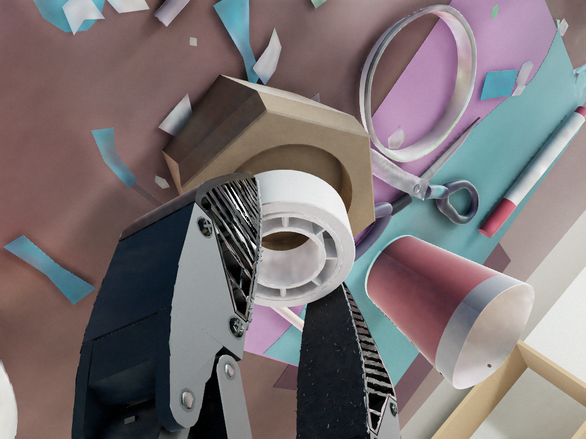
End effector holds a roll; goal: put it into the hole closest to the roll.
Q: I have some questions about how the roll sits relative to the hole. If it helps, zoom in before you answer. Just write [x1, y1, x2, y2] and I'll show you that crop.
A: [90, 20, 410, 340]
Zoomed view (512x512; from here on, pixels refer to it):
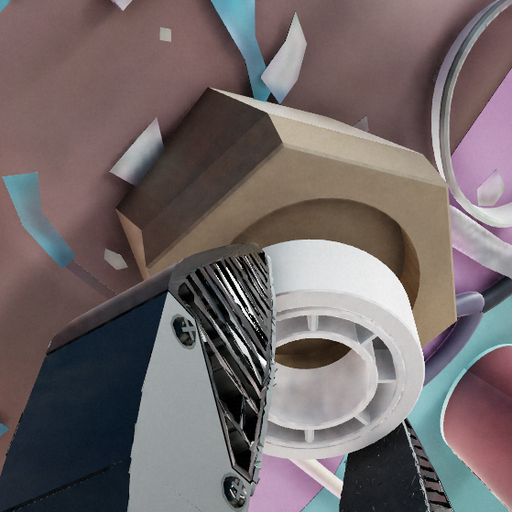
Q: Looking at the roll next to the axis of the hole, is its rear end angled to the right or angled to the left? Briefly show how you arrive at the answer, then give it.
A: Leading end at (307, 328)
20 mm back along its center line: (311, 382)
If it were straight, that would be at (327, 379)
The difference has a component of 15.6 px to the left
At about 4.4 px/mm, that's 15.6 / 4.4 = 3.5 mm
Its rear end leans asin(3.5 / 20) = 10° that way, so its leading end points to the right
So: Left
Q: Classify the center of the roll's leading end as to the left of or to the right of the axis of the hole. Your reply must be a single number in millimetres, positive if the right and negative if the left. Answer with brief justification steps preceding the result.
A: Leading end at (307, 328), hole at (315, 297)
Gap along the axis ≈ 12.3 mm
Pushed straight in, it lands at (296, 300)
Its miss has a component of 19.0 px to the left
Scale that way ≈ 3.83 px/mm
Offset = 19.0 / 3.83 = 5.0 mm
So: -5.0
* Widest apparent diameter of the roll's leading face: 210 px
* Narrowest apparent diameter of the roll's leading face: 164 px
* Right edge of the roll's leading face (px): (408, 299)
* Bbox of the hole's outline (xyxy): [205, 198, 419, 381]
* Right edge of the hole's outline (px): (417, 255)
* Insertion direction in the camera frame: [-0.25, -0.58, 0.78]
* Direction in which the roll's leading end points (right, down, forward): [-0.07, -0.61, 0.79]
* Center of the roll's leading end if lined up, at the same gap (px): (327, 324)
